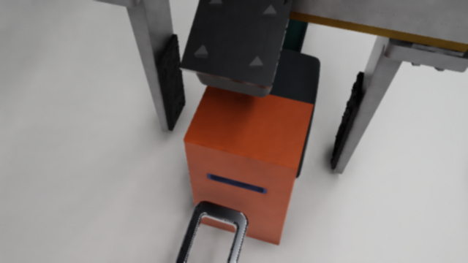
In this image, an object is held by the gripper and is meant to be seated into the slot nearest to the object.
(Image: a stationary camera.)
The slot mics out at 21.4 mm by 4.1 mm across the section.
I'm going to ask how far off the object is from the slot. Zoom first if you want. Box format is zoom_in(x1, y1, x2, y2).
zoom_in(160, 123, 300, 263)
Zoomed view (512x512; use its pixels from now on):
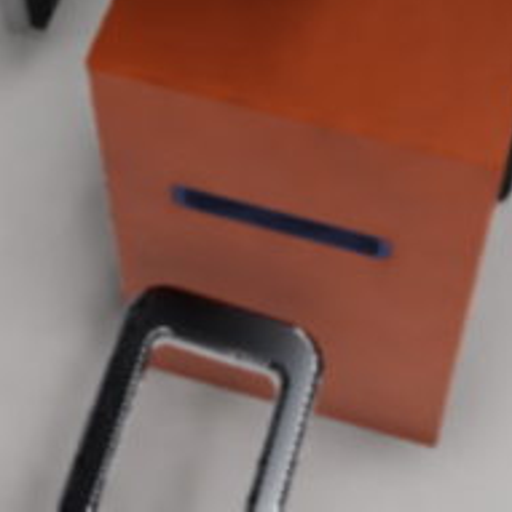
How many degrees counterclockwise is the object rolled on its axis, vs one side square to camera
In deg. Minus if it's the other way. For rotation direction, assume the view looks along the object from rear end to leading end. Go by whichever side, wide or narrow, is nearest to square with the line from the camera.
-1.1
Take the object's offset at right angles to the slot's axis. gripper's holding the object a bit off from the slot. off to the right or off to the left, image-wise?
to the left
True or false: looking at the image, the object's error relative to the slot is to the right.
False
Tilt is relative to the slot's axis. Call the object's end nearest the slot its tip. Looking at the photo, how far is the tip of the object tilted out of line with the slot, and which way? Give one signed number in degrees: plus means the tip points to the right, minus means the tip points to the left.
-1.5°
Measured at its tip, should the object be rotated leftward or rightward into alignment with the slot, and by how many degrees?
Rightward, 1.5°
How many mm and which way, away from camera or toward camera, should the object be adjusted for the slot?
3.4 mm away from the camera.
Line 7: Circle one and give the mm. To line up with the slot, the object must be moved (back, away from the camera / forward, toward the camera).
Back, away from the camera, 3.4 mm
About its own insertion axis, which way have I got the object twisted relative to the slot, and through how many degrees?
Clockwise, through 9.5 degrees.
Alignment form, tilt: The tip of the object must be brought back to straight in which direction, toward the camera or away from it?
The tip must be brought back 2.7° away from the camera.
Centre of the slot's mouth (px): (280, 222)
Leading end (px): (233, 308)
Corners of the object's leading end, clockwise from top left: (147, 274), (323, 331), (318, 341), (145, 285)
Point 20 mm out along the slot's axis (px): (222, 393)
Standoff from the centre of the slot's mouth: 12.5 mm
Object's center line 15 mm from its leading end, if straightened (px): (186, 447)
